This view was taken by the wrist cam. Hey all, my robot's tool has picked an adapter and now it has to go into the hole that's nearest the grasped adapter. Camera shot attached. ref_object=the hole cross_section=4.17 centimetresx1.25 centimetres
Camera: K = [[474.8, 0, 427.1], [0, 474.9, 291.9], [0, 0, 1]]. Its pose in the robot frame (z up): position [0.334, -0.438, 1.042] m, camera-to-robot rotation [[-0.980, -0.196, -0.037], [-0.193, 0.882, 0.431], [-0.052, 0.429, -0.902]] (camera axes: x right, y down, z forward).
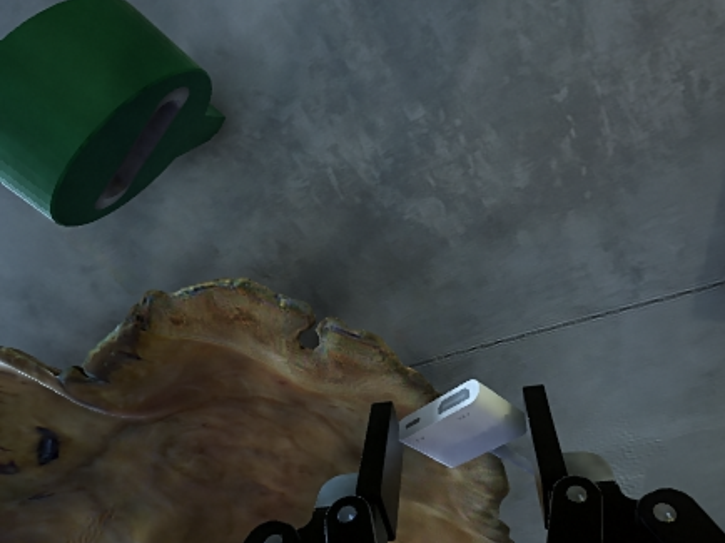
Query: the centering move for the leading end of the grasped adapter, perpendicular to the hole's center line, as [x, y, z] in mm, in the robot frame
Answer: [4.9, 7.7, -26.8]
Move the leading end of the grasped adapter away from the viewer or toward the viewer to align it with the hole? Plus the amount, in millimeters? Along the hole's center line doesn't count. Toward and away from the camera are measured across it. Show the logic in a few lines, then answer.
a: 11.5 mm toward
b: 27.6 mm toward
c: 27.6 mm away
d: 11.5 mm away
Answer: Leading end at (434, 410), hole at (141, 151)
Gap along the axis ≈ 121.3 mm
Pushed straight in, it lands at (96, 141)
Its miss has a component of 38.1 px toward the viewer
Scale that way ≈ 1.38 px/mm
Offset = 38.1 / 1.38 = 27.6 mm
Answer: c
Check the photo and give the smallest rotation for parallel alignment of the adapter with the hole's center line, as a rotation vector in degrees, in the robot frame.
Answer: [8, 12, 1]
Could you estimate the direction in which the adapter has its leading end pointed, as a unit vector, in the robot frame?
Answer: [0.81, -0.54, 0.24]
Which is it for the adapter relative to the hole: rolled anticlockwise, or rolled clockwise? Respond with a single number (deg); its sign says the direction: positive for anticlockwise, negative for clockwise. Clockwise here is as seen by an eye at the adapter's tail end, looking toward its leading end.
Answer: 10
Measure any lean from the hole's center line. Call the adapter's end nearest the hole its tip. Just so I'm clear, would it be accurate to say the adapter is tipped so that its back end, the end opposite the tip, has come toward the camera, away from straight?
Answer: No
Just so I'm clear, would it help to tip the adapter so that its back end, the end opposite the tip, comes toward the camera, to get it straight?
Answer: Yes
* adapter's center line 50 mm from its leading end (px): (526, 465)
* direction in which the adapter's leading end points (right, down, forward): [-0.70, -0.53, -0.48]
